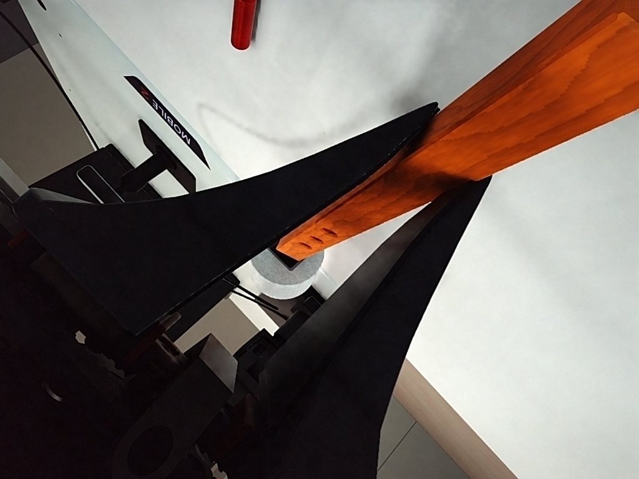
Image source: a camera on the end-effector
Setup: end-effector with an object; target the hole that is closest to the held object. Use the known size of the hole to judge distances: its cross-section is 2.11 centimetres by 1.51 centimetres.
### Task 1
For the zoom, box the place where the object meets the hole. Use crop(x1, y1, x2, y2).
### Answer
crop(240, 150, 370, 280)
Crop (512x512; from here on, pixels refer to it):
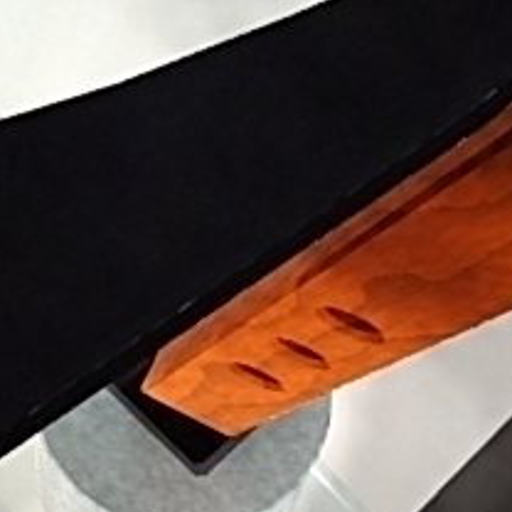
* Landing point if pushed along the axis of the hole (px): (195, 403)
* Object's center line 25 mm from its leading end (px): (239, 362)
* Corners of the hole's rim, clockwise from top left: (102, 373), (171, 311), (265, 403), (197, 467)
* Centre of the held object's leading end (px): (199, 386)

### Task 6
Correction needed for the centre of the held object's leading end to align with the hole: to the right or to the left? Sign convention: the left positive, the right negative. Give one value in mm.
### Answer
+2.2

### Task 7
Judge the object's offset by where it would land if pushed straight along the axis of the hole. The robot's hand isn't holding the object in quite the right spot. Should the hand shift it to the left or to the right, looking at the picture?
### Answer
It should shift it to the left.
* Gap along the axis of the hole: 8.3 mm
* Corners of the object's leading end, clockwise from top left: (166, 333), (259, 380), (232, 439), (138, 391)
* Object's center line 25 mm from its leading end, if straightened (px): (214, 327)

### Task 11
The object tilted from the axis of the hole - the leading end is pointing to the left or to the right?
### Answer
Left

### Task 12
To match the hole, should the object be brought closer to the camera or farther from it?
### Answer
Farther

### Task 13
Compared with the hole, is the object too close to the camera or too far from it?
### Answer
Too close

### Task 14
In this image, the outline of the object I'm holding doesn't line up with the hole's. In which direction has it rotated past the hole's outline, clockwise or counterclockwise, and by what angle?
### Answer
Counterclockwise, 21°.

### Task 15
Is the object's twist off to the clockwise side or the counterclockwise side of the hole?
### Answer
counterclockwise

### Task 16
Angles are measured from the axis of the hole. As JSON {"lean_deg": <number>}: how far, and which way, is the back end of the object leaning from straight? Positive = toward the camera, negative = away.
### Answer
{"lean_deg": 9}
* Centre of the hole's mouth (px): (184, 388)
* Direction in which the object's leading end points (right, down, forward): [-0.28, 0.15, 0.95]
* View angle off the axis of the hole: 19 deg
